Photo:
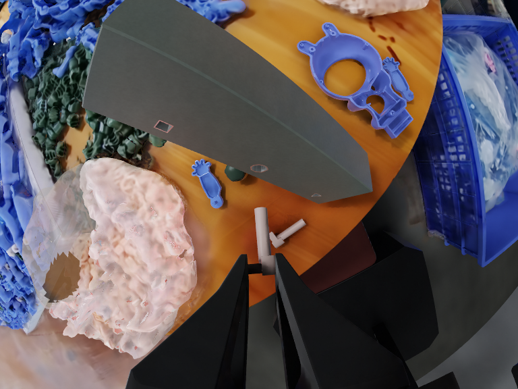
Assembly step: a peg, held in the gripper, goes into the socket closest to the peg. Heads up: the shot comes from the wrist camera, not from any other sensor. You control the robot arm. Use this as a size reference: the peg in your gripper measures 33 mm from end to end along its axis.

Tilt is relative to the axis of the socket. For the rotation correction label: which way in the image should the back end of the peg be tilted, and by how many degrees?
Left, 7°
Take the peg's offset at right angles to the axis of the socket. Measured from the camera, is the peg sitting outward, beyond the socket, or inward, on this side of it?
Outward
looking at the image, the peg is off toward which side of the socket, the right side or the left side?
the right side
